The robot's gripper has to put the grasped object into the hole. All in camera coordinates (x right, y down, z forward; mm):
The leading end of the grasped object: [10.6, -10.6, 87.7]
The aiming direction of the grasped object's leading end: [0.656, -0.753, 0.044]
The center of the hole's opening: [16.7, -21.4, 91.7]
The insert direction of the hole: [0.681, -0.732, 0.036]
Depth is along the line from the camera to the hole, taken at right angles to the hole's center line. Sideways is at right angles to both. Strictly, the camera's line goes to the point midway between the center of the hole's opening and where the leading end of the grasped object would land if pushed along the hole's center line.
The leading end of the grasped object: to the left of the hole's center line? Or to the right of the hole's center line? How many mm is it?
right, 2.8 mm
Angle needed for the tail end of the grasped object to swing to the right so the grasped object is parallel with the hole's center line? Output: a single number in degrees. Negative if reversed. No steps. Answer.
-1.8
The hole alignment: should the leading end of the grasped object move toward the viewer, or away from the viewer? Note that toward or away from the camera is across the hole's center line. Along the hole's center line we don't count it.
away
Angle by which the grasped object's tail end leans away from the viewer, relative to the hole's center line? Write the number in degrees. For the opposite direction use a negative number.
-0.5
